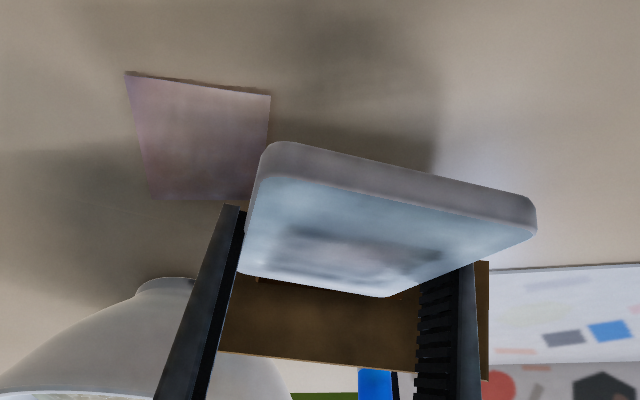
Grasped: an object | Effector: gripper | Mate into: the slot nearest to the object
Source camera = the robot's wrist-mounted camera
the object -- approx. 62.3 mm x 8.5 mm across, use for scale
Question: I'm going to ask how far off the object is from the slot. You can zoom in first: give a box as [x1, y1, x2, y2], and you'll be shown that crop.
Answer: [90, 60, 430, 400]
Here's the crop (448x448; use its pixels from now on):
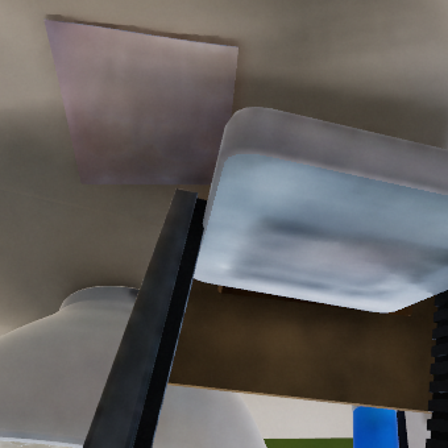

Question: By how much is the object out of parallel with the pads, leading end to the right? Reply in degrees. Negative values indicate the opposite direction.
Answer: -1

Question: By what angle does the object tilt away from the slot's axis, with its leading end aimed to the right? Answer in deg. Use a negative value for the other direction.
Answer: -7

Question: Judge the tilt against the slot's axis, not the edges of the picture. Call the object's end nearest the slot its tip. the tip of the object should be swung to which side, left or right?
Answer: right

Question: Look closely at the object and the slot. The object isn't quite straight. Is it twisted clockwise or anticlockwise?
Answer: clockwise

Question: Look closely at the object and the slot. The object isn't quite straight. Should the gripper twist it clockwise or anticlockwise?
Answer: anticlockwise

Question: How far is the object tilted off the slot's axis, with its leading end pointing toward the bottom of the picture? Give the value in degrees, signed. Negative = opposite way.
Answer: 7

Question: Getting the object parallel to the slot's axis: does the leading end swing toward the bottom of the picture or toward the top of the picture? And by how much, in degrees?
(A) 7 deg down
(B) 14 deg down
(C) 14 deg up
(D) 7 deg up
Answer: D

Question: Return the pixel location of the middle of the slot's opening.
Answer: (317, 290)

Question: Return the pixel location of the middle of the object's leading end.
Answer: (293, 285)

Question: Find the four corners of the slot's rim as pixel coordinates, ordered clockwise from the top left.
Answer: (221, 263), (413, 287), (411, 316), (217, 292)

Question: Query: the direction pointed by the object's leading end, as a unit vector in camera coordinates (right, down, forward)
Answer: [-0.24, 0.36, 0.90]

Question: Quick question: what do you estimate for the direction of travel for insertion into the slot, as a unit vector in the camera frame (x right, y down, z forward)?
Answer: [-0.11, 0.26, 0.96]

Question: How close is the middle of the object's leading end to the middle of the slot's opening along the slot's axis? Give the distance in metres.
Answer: Unclear from nearly end-on: about 0.000 to 0.013 m. A look from the side would help.

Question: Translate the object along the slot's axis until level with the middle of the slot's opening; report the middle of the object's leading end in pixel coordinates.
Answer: (290, 287)

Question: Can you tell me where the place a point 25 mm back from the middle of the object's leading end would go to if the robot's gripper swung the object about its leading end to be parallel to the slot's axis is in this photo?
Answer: (302, 277)

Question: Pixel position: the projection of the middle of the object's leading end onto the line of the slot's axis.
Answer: (321, 287)
